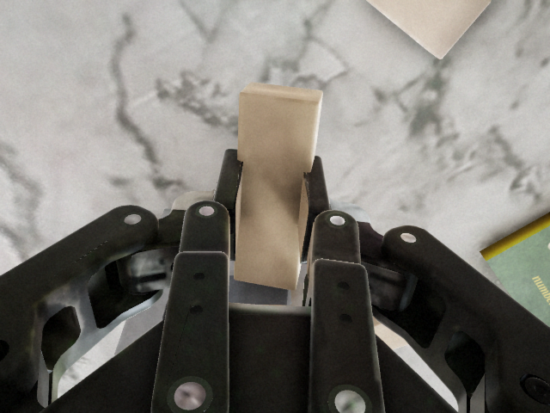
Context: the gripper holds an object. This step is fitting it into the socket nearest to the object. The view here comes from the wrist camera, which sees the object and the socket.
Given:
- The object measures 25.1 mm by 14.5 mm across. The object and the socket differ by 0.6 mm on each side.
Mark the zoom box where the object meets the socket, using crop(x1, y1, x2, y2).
crop(110, 40, 450, 380)
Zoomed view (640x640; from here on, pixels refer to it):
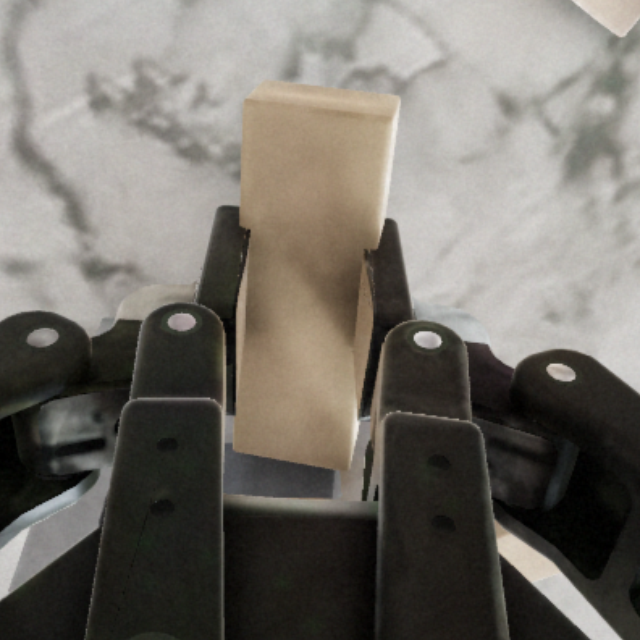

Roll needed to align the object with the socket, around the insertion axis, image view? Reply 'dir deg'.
ccw 13

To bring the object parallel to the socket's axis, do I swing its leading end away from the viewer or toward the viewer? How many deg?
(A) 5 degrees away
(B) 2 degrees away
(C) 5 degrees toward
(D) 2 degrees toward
B

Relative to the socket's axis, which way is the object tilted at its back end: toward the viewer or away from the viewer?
away

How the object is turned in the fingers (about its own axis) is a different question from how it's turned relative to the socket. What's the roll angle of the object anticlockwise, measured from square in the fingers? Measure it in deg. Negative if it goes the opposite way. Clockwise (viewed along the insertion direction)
-10

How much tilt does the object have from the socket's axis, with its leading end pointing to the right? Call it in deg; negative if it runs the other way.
0

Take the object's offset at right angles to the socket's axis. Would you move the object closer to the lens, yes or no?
Yes

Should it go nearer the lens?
Yes

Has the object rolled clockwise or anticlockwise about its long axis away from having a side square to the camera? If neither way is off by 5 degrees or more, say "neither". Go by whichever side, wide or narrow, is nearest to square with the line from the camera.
clockwise

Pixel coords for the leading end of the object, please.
[296, 441]

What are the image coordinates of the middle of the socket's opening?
[276, 469]

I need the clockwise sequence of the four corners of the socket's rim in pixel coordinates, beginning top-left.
[215, 442], [337, 446], [342, 499], [210, 495]

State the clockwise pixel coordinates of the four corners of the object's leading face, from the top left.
[248, 412], [358, 431], [348, 474], [231, 452]

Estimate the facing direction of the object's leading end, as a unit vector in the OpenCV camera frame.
[-0.07, 0.86, 0.51]

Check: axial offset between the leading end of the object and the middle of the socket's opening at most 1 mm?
yes

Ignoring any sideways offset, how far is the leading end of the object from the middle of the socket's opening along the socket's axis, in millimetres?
0.4 mm

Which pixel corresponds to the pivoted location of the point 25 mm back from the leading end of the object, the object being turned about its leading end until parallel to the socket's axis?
[303, 347]

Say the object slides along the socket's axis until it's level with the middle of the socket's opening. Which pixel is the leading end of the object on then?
[296, 443]

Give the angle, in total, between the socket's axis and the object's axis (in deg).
2
